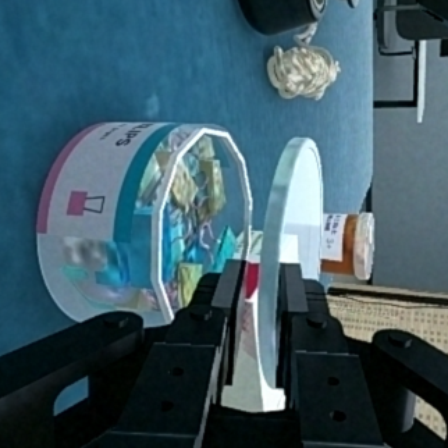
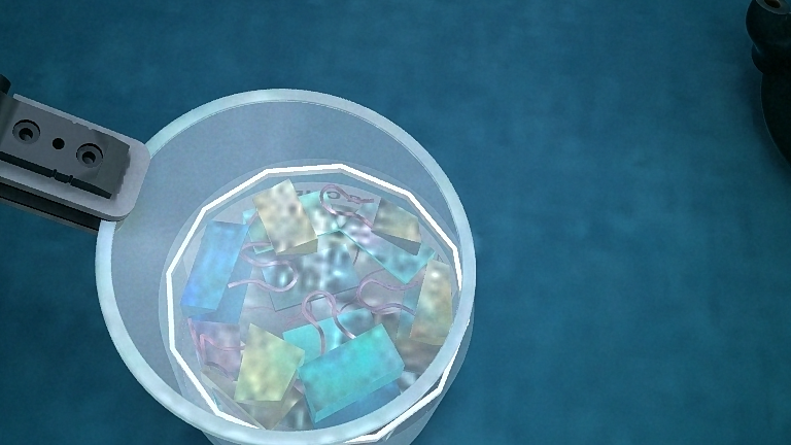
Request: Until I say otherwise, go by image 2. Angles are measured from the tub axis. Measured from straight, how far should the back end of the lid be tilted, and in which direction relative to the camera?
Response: 3°, away from the camera
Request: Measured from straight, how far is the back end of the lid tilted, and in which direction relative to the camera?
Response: 3°, toward the camera
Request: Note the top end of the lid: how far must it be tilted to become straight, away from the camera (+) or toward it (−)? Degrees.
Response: 3°
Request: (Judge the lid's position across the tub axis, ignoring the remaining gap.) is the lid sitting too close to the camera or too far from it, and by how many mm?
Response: too close to the camera, 5 mm
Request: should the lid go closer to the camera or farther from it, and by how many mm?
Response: farther from the camera, 5 mm
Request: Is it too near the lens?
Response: Yes
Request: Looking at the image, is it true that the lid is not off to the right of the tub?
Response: Yes
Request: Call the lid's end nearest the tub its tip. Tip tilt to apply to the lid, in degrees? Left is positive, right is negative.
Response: -4°
